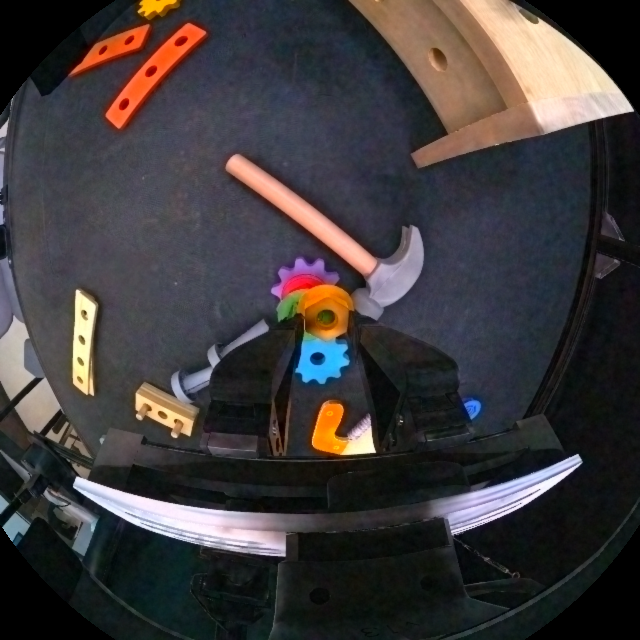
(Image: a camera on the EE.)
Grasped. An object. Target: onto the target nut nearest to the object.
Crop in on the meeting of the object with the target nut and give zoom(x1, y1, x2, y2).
zoom(260, 240, 410, 390)
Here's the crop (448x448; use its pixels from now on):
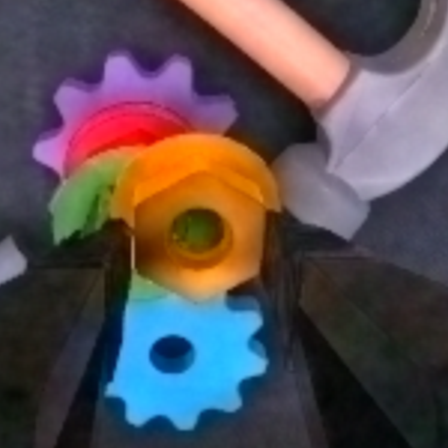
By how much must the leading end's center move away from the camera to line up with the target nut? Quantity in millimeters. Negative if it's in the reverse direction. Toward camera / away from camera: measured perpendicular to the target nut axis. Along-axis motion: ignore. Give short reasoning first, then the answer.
Leading end at [196, 214], target nut at [135, 229]
Gap along the axis ≈ 2.9 mm
Pushed straight on, it lands at [195, 209]
Its miss has a component of 18.8 px nearer to the camera
Scale that way ≈ 4.52 px/mm
Offset = 18.8 / 4.52 = 4.2 mm
=> +4.2
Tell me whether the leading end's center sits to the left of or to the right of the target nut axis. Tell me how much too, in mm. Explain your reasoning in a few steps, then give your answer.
Leading end at [196, 214], target nut at [135, 229]
Gap along the axis ≈ 2.9 mm
Pushed straight on, it lands at [195, 209]
Its miss has a component of 60.1 px to the right
Scale that way ≈ 4.89 px/mm
Offset = 60.1 / 4.89 = 12.3 mm
=> right, 12.3 mm
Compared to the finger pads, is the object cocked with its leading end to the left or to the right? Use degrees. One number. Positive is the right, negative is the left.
0
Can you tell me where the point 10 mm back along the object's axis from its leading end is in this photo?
[198, 234]
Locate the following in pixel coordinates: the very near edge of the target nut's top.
[132, 147]
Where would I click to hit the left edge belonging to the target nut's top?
[51, 231]
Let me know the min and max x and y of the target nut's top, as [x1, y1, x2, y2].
[52, 148, 220, 303]
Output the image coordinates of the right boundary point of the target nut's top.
[220, 227]
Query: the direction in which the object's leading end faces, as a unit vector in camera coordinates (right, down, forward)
[-0.03, -0.41, 0.91]
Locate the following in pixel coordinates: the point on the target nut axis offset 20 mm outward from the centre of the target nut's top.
[132, 272]
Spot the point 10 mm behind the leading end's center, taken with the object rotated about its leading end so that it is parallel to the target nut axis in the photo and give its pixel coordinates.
[198, 234]
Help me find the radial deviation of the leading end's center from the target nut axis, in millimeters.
13.0 mm
